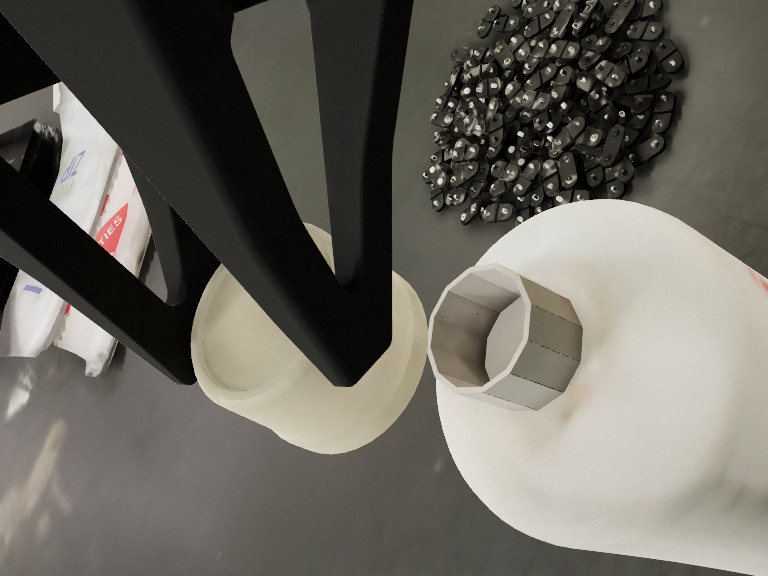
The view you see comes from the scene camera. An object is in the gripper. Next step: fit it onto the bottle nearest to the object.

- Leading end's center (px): (346, 357)
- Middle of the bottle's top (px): (475, 327)
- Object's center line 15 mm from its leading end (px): (297, 329)
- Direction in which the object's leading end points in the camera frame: [0.57, 0.41, 0.72]
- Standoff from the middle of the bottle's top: 38.2 mm
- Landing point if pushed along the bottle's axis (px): (470, 396)

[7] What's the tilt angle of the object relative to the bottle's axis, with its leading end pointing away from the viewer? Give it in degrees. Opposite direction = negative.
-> 8

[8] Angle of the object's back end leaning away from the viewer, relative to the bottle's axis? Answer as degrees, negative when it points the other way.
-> -8

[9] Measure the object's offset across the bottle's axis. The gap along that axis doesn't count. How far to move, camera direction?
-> 5.7 mm away from the camera.

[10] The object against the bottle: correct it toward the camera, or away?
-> away

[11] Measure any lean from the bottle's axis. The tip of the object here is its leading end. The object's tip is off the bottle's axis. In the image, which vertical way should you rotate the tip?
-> Up

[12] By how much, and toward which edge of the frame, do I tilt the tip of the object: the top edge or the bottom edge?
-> 9° toward the top edge
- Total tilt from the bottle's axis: 12 degrees
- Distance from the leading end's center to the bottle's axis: 16.6 mm
